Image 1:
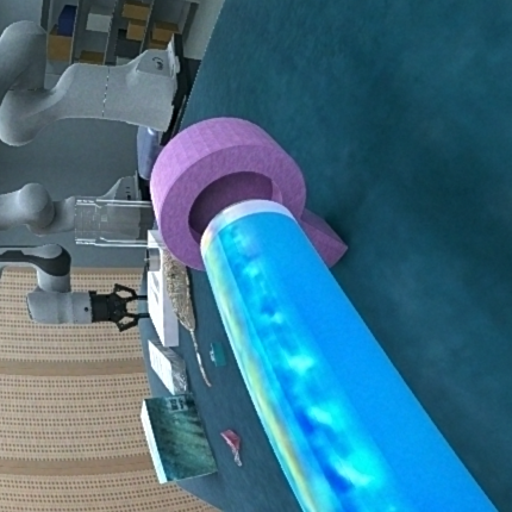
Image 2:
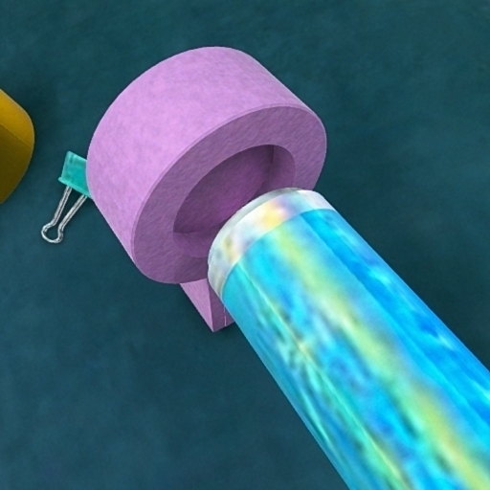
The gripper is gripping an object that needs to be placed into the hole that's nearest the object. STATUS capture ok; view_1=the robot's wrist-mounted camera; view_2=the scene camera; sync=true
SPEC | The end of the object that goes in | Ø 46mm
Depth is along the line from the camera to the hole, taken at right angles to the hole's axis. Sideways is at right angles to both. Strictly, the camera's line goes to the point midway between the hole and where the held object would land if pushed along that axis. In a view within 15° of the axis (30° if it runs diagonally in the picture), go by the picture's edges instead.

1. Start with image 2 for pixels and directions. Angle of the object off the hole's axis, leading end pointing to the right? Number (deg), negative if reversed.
1
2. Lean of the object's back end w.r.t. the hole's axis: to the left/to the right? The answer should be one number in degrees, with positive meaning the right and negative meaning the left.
-1
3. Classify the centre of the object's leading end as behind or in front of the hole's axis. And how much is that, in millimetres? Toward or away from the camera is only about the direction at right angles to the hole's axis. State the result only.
0.5 mm in front
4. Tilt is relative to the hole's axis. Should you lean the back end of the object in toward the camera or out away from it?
away
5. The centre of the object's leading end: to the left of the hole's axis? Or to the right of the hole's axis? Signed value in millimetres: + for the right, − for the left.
-0.4
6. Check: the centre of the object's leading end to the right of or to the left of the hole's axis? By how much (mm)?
0.4 mm left
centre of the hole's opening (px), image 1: (237, 215)
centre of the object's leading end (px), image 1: (246, 234)
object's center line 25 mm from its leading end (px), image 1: (264, 271)
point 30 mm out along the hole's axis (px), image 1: (259, 254)
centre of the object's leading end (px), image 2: (261, 234)
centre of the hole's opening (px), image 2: (237, 205)
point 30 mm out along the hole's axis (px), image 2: (290, 266)
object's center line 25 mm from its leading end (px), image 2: (305, 290)
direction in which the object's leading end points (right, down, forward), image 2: [-0.53, -0.68, 0.50]
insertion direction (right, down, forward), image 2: [-0.57, -0.69, 0.45]
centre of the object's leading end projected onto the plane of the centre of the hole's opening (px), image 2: (235, 205)
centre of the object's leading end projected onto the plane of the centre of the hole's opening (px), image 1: (236, 215)
